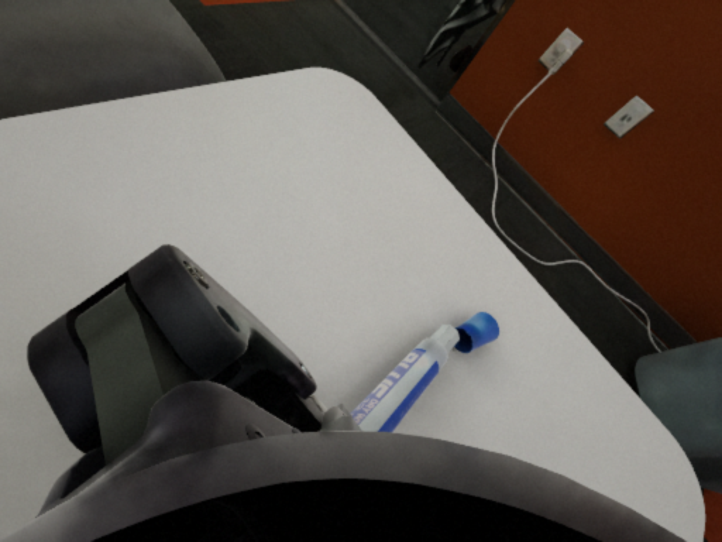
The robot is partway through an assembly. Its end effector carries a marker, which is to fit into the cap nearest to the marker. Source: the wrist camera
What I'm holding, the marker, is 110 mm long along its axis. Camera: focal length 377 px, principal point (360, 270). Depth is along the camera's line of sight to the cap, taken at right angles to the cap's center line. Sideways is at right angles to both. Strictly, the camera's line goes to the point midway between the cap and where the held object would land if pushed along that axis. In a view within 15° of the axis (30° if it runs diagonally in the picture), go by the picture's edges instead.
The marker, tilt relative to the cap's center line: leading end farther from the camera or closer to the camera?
farther
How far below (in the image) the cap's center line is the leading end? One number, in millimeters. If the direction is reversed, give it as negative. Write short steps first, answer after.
Leading end at (448, 334), cap at (461, 340)
Gap along the axis ≈ 7.6 mm
Pushed straight in, it lands at (457, 329)
Its miss has a component of 11.2 px up in the image
Scale that way ≈ 1.81 px/mm
Offset = 11.2 / 1.81 = 6.2 mm
Answer: -6.2
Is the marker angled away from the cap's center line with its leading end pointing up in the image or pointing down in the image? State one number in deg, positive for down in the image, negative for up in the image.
-12
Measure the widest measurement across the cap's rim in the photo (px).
26 px
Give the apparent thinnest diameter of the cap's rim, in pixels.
17 px
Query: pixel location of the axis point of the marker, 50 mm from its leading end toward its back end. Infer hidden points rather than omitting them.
(404, 385)
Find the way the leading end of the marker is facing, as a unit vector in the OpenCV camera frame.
[0.59, -0.35, 0.73]
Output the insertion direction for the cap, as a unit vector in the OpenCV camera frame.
[0.78, -0.25, 0.57]
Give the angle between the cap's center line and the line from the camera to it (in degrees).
46 degrees
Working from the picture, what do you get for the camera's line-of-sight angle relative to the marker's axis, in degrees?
39 degrees
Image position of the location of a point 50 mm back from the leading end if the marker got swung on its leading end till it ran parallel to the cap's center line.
(382, 370)
